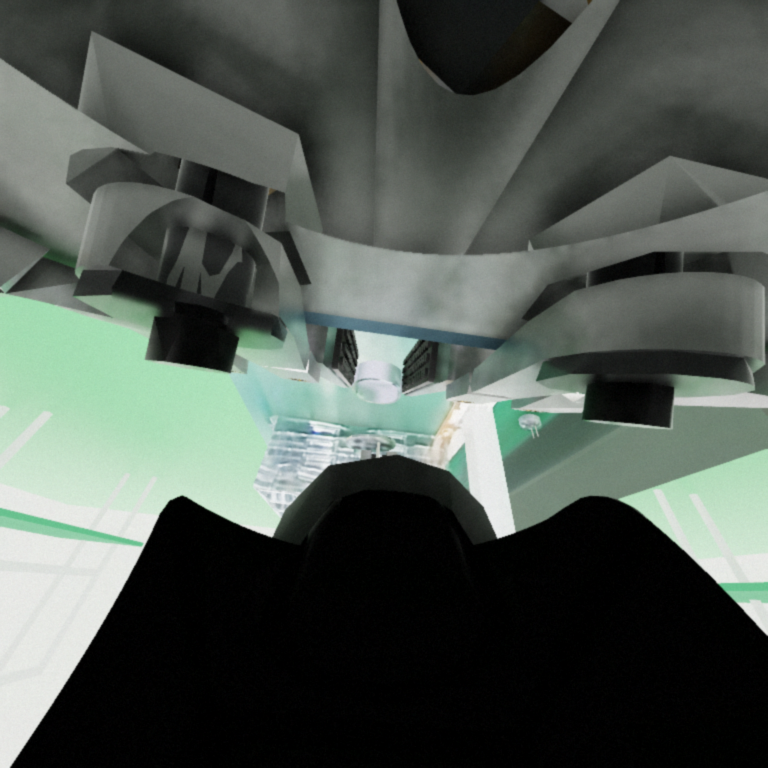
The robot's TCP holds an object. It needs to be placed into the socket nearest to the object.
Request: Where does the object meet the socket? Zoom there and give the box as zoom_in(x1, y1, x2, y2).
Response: zoom_in(320, 350, 450, 480)
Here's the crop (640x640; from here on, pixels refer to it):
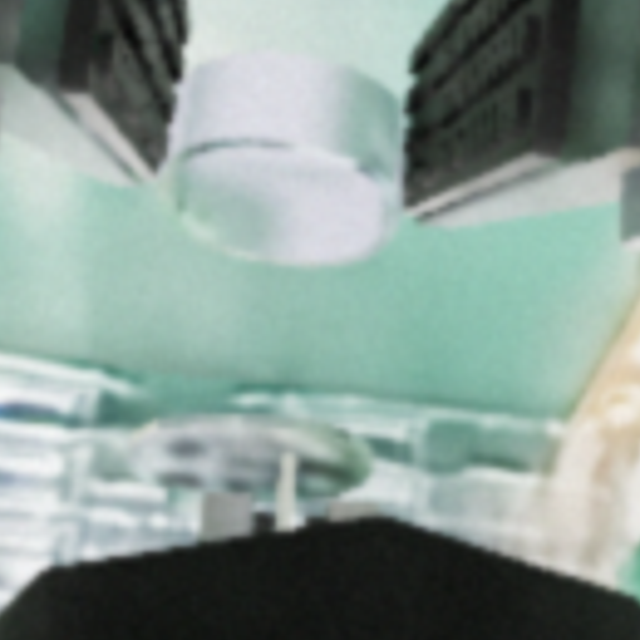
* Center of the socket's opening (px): (280, 205)
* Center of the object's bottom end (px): (250, 454)
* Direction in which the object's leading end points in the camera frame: [0.03, -0.83, 0.55]
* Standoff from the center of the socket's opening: 0.0288 m
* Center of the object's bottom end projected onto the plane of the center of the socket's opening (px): (280, 215)

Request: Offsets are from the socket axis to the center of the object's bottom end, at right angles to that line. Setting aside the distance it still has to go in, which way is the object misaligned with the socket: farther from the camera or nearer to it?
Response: Farther

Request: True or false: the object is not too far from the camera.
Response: False

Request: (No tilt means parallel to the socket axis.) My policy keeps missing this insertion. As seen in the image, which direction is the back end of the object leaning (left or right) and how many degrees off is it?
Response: Right, 4 degrees

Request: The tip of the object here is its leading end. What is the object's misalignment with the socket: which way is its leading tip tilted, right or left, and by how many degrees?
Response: Left, 4 degrees
